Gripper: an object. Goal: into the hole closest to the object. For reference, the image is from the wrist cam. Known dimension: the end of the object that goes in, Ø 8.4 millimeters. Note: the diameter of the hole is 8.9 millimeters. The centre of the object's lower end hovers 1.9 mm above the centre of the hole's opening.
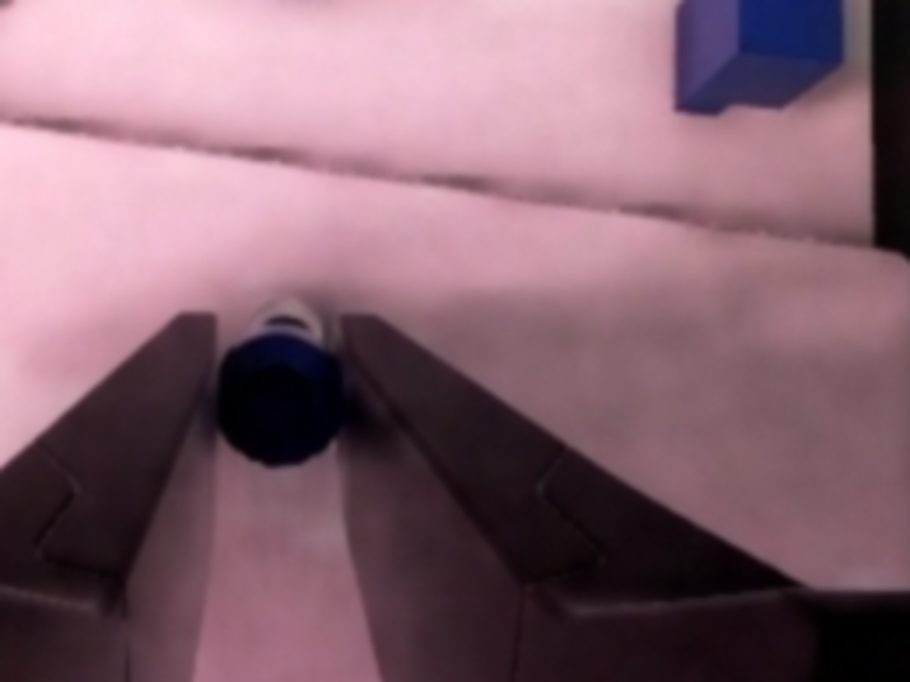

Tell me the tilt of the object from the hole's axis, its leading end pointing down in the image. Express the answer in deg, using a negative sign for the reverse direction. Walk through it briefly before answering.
Leading end at (281, 353)
20 mm back along its center line: (280, 382)
If it were straight, that would be at (282, 331)
The difference has a component of 50.1 px down in the image
At about 9.77 px/mm, that's 50.1 / 9.77 = 5.1 mm
Its top leans asin(5.1 / 20) = 15° that way, so its leading end points up in the image
=> -15
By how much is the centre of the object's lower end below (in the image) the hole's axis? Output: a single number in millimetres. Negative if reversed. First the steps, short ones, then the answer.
Leading end at (281, 353), hole at (285, 334)
Gap along the axis ≈ 1.9 mm
Pushed straight in, it lands at (281, 355)
Its miss has a component of 20.3 px down in the image
Scale that way ≈ 8.11 px/mm
Offset = 20.3 / 8.11 = 2.5 mm
=> 2.5
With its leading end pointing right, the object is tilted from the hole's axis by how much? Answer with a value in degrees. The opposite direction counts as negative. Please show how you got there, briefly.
Leading end at (281, 353)
20 mm back along its center line: (280, 382)
If it were straight, that would be at (282, 331)
The difference has a component of 3.3 px left
At about 9.69 px/mm, that's 3.3 / 9.69 = 0.3 mm
Its top leans asin(0.3 / 20) = 1° that way, so its leading end points right
=> 1
